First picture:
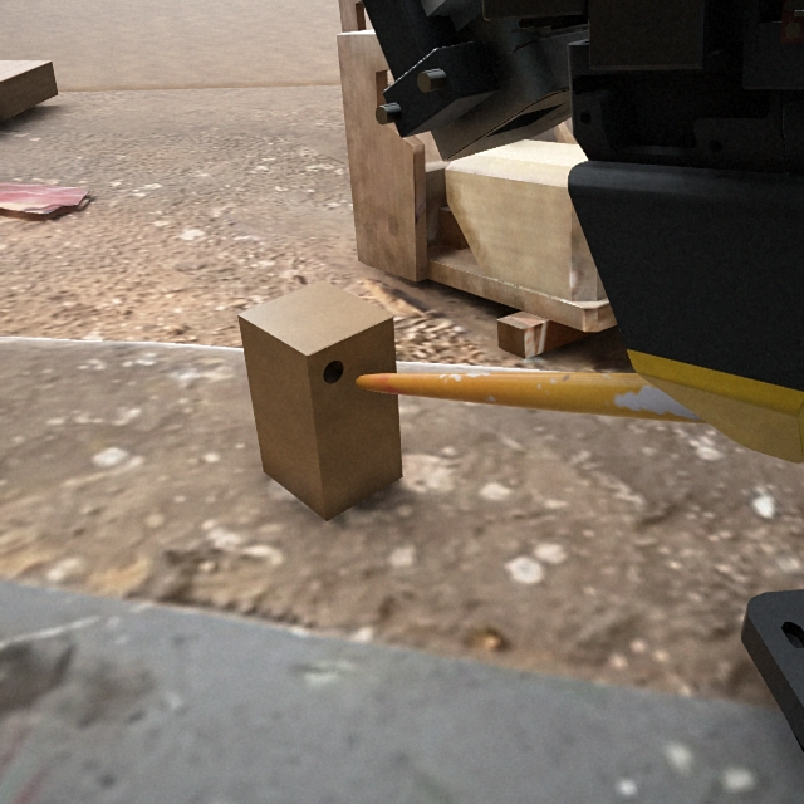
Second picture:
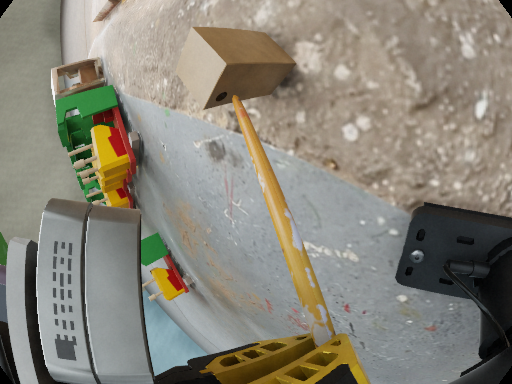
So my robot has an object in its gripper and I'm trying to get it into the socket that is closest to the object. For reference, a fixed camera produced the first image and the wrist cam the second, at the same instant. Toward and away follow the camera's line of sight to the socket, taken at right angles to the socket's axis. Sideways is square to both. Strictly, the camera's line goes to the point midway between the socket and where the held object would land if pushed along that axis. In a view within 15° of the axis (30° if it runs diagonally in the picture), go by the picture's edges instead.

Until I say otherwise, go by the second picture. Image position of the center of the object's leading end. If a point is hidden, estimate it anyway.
(234, 96)
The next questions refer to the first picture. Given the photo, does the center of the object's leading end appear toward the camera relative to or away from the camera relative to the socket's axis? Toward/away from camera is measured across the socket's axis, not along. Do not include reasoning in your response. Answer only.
Away
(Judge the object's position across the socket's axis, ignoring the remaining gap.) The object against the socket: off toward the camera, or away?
away
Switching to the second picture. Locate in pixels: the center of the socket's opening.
(221, 96)
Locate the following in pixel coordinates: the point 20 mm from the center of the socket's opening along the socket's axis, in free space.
(239, 119)
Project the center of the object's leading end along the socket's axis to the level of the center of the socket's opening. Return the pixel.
(229, 89)
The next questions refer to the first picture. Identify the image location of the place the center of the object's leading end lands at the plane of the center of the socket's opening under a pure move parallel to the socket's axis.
(347, 375)
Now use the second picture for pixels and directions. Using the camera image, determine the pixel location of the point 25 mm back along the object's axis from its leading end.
(246, 126)
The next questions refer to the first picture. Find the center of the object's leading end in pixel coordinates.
(358, 381)
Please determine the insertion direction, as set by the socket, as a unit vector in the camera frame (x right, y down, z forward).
[-0.66, -0.39, 0.64]
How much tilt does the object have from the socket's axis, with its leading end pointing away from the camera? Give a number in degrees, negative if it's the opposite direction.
14
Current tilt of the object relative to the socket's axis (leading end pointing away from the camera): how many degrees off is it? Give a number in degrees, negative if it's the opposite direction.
14
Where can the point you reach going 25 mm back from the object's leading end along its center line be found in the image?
(404, 384)
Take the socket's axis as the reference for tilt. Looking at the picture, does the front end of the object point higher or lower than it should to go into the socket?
lower
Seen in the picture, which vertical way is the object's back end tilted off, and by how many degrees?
Up, 16°
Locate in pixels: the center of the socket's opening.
(333, 372)
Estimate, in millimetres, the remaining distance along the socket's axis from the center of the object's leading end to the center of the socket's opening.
6 mm
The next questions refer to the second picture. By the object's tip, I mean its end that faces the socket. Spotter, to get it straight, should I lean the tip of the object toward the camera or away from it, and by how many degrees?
Toward the camera, 17°
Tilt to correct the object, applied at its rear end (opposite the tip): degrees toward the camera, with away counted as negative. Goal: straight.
-17°
